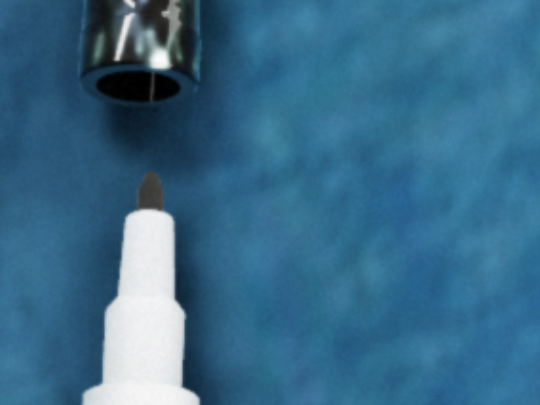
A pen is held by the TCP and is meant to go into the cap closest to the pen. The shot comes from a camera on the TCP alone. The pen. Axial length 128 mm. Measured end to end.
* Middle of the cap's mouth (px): (138, 86)
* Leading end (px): (151, 173)
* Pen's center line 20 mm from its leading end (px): (145, 316)
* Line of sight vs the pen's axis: 64°
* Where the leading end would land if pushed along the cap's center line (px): (155, 92)
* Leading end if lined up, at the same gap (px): (134, 168)
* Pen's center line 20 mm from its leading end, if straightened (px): (144, 323)

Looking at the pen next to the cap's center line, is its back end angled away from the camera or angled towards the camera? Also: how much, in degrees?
11° towards

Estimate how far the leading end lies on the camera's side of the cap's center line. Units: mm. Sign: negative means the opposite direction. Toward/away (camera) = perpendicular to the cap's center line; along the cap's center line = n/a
-2.1
